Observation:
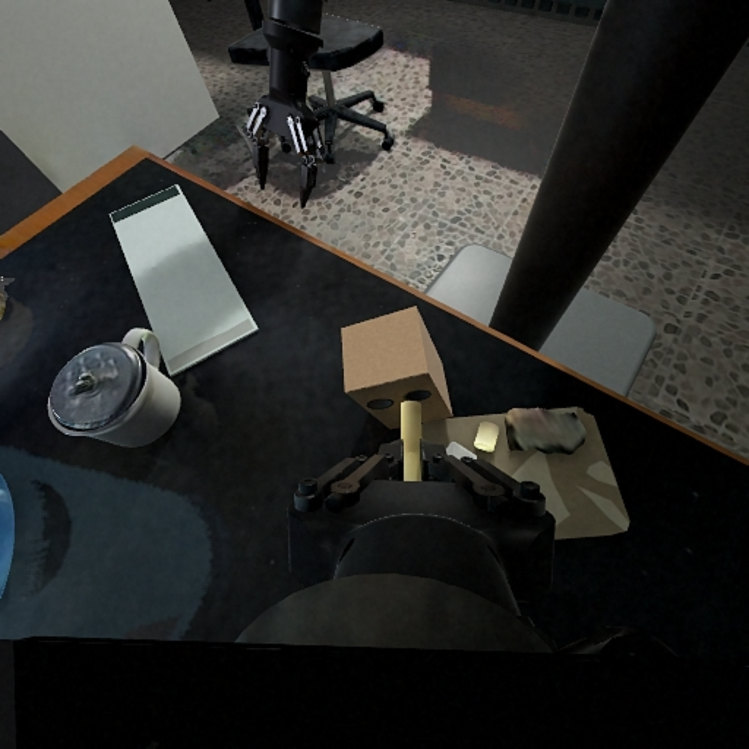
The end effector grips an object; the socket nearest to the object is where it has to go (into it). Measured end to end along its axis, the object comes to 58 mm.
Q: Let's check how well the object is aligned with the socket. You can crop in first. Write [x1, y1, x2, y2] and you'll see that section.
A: [320, 350, 470, 500]
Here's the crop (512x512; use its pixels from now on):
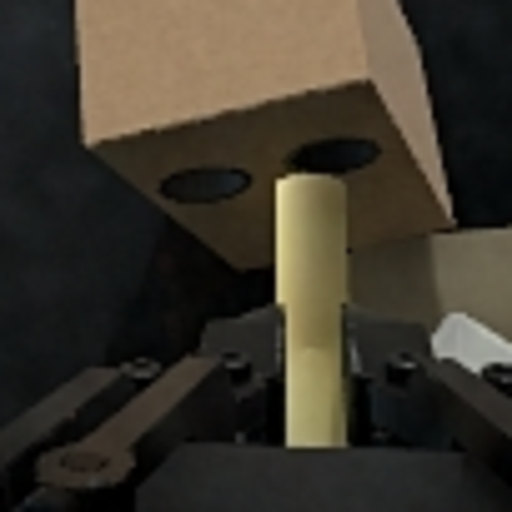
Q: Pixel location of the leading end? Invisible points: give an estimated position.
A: (310, 185)
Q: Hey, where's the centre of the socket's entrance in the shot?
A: (332, 157)
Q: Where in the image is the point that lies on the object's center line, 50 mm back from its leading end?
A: (314, 437)
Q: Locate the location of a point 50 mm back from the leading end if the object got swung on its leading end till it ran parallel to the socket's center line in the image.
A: (346, 434)
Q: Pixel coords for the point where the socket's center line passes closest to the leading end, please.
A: (336, 186)
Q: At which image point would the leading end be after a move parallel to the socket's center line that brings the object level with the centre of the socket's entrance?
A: (305, 156)
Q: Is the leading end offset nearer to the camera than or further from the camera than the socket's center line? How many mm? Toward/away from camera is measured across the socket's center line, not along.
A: Hard to tell from this view: somewhere between 10 mm nearer and 2 mm further. A closer look or another angle would help.
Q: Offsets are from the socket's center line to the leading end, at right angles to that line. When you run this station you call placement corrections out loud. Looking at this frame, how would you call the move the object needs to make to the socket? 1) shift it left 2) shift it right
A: 2
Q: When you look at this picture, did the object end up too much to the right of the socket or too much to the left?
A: left
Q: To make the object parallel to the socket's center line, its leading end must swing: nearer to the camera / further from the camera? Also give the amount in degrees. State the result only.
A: Further, 2°
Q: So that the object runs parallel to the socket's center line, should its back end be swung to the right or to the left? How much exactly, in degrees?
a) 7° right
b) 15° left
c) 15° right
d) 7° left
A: a
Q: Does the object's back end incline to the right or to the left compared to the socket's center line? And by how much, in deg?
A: Left, 7°
